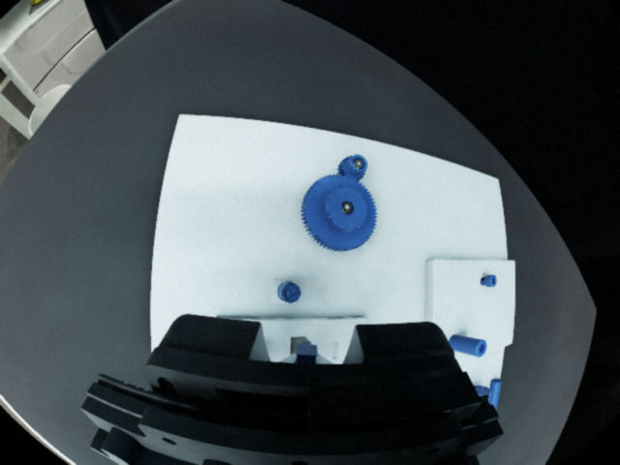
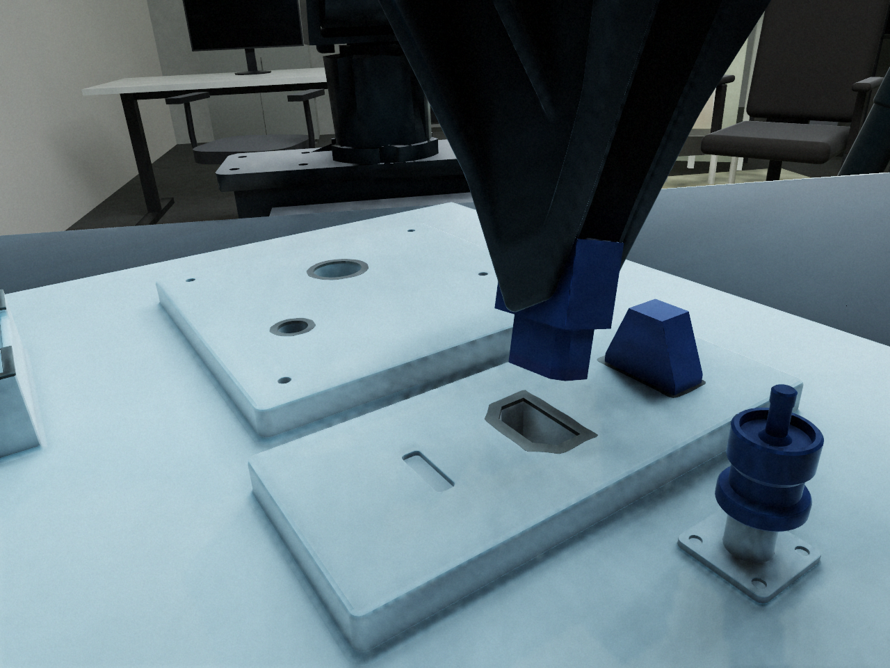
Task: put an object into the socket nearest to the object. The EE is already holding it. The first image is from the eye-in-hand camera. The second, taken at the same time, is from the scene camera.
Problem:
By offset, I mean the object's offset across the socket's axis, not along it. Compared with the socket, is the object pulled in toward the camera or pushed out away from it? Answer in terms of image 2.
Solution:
Pulled in
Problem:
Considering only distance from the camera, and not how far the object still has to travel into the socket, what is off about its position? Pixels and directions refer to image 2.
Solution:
It is too close to the camera
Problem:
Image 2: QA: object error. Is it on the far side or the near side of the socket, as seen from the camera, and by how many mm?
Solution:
Near side, 3.1 mm
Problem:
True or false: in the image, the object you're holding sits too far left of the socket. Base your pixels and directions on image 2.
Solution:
False
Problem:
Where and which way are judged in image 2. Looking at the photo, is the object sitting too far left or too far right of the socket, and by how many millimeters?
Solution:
Too far right, 1.9 mm
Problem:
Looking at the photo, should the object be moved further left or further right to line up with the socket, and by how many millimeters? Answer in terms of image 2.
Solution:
Further left, 1.9 mm
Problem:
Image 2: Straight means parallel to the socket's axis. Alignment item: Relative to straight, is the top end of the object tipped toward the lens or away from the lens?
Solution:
The top end is tipped 15.5° away from the lens.
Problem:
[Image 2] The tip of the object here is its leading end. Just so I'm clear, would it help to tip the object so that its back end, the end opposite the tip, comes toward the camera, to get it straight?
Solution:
Yes
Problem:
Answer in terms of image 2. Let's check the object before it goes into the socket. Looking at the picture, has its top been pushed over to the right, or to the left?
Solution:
Right
